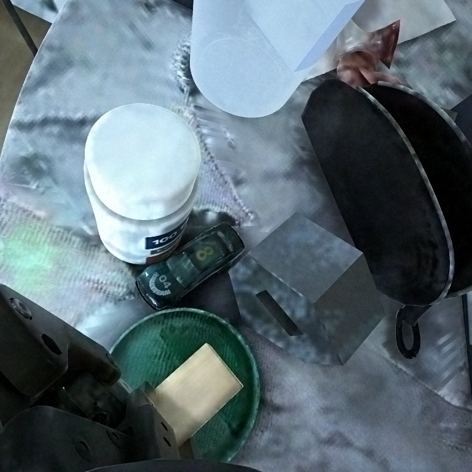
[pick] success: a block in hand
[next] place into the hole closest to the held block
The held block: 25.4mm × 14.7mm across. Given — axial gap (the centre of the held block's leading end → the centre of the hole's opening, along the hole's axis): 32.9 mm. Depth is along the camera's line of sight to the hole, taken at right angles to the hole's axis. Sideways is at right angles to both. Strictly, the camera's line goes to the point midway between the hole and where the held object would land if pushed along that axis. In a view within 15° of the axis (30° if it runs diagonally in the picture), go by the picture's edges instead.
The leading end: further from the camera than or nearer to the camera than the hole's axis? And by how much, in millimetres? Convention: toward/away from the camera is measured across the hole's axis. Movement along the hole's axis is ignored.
10.5 mm further
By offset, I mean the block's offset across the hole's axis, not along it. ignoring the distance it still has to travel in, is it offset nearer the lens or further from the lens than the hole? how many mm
further from the lens, 10.5 mm
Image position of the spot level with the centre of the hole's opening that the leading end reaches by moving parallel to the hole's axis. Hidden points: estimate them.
[272, 317]
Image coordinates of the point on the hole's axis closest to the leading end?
[228, 362]
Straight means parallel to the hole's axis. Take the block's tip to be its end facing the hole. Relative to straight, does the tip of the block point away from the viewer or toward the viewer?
toward
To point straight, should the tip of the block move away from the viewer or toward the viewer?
away
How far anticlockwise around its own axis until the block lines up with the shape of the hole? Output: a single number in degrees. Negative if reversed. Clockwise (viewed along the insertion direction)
-15
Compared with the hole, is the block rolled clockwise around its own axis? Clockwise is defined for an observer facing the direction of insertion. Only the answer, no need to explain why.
no
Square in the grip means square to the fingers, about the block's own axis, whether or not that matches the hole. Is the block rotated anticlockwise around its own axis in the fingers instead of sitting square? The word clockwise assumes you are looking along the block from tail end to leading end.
yes
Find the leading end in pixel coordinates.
[225, 364]
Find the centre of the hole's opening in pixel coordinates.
[278, 313]
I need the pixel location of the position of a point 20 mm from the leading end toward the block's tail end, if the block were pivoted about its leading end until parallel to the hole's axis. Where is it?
[193, 396]
